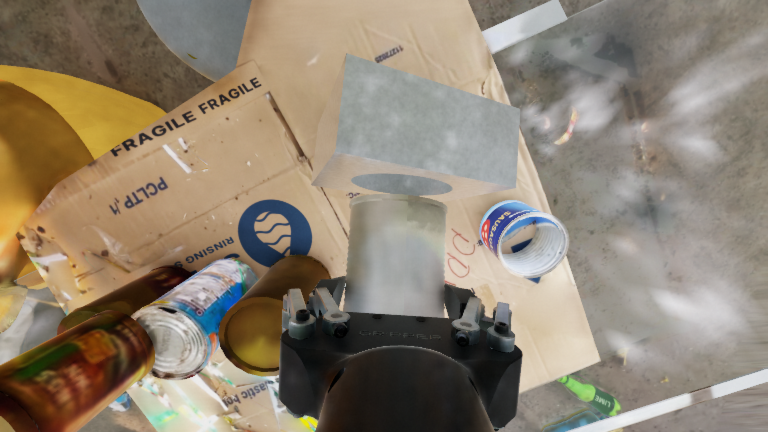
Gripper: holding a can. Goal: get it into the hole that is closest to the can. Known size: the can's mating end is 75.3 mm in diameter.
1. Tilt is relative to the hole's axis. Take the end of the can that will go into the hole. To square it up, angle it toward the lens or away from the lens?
Toward the lens
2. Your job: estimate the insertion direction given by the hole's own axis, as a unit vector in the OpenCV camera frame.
[0.10, -0.99, 0.10]
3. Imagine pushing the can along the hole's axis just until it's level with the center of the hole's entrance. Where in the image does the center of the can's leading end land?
[399, 186]
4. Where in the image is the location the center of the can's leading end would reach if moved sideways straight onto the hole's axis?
[399, 206]
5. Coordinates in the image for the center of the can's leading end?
[398, 207]
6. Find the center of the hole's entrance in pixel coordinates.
[401, 186]
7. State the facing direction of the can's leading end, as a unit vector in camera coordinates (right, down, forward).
[0.07, -0.98, 0.20]
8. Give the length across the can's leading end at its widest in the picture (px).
98
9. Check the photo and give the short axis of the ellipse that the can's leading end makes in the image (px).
23
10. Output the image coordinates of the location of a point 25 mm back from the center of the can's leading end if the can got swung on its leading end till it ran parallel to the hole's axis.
[395, 239]
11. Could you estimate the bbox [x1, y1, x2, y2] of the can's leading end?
[349, 193, 447, 216]
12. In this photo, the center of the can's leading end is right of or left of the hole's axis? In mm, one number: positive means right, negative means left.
-0.9
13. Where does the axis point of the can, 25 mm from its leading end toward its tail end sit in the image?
[396, 238]
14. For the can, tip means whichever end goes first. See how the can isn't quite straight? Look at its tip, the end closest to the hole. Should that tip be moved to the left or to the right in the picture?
Right
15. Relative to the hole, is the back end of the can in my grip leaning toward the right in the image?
Yes
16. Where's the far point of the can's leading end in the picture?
[397, 216]
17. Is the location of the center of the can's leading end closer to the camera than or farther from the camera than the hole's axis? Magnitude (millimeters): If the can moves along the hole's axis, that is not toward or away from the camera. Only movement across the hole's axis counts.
Unclear from this view: somewhere between 5.0 mm closer and 11.0 mm farther. I'd look again from closer, or from another side.
